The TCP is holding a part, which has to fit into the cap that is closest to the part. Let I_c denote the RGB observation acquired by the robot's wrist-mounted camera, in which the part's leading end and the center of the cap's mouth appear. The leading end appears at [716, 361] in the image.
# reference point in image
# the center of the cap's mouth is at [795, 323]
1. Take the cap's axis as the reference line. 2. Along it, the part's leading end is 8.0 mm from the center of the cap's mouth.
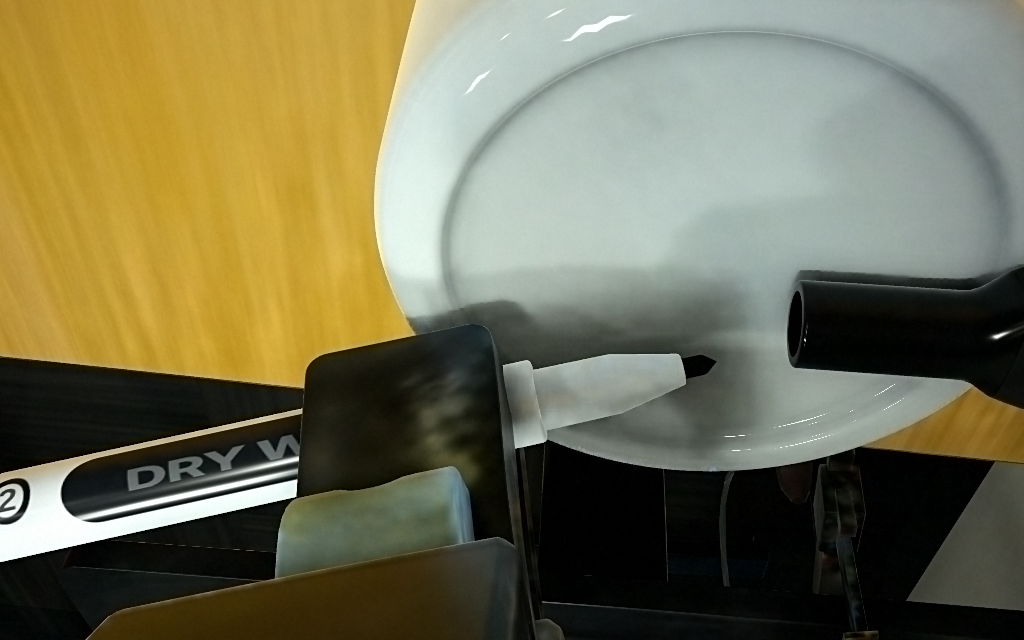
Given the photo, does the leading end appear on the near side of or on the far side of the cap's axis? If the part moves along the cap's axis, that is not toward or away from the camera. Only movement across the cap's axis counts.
far side

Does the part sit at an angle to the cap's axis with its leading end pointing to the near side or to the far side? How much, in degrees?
far side, 1°

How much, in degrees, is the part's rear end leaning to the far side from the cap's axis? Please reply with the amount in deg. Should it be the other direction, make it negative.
-1

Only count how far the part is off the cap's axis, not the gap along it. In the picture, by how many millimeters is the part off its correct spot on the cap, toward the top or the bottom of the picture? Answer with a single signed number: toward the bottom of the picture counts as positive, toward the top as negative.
+4.9 mm

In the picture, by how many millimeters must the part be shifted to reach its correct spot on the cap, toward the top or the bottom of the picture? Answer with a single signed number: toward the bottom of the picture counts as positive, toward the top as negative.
-4.9 mm

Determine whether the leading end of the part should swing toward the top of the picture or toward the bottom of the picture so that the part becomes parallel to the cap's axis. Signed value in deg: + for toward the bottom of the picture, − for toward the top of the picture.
16

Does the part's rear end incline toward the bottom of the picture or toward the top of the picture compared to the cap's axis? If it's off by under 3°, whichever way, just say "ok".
down

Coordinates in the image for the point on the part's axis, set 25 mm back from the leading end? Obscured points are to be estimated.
[505, 407]

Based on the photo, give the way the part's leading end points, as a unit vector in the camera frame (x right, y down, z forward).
[0.97, -0.22, -0.06]

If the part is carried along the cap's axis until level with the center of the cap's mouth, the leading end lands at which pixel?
[787, 366]

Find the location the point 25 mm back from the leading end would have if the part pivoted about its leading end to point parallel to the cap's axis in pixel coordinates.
[501, 346]

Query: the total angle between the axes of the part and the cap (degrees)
17°
